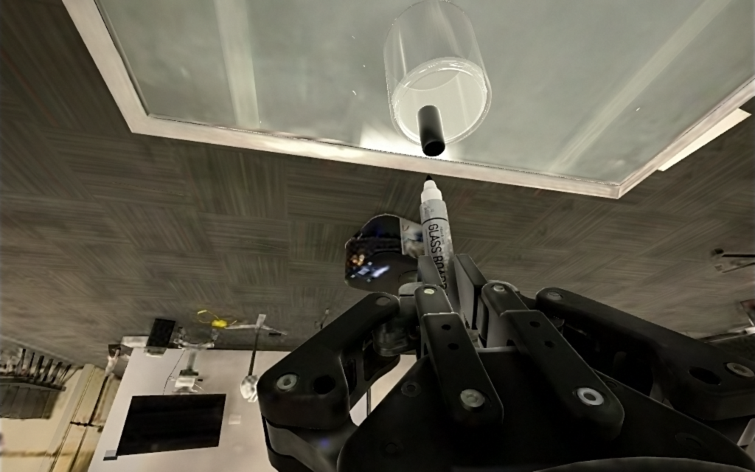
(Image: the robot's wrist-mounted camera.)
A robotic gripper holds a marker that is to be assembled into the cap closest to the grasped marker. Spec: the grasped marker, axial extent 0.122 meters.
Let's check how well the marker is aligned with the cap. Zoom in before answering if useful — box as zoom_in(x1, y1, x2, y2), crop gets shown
zoom_in(350, 110, 470, 230)
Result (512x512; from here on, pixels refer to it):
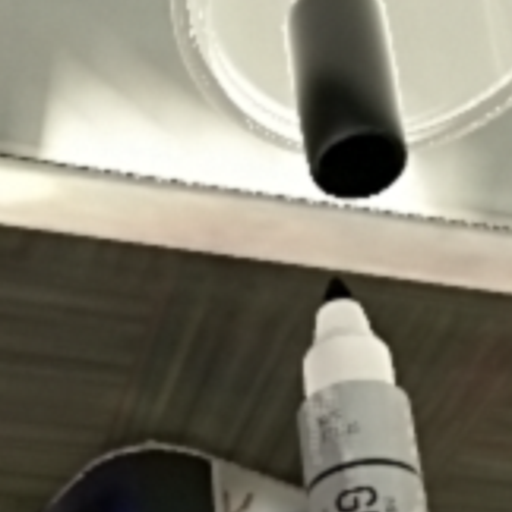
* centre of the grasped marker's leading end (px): (335, 279)
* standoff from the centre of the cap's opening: 30.1 mm
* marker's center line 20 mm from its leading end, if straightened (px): (350, 383)
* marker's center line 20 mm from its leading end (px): (350, 387)
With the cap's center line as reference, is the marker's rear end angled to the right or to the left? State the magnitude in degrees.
1° left
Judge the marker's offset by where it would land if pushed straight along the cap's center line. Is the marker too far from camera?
No
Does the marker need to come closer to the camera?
No.
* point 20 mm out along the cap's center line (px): (373, 254)
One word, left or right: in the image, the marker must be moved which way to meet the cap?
right
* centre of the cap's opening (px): (358, 165)
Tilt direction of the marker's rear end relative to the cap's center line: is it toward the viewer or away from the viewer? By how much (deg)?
3° away
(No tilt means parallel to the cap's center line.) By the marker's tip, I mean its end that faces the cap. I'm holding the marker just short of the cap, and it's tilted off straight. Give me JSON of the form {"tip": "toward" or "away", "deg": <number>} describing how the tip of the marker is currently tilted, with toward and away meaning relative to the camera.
{"tip": "toward", "deg": 3}
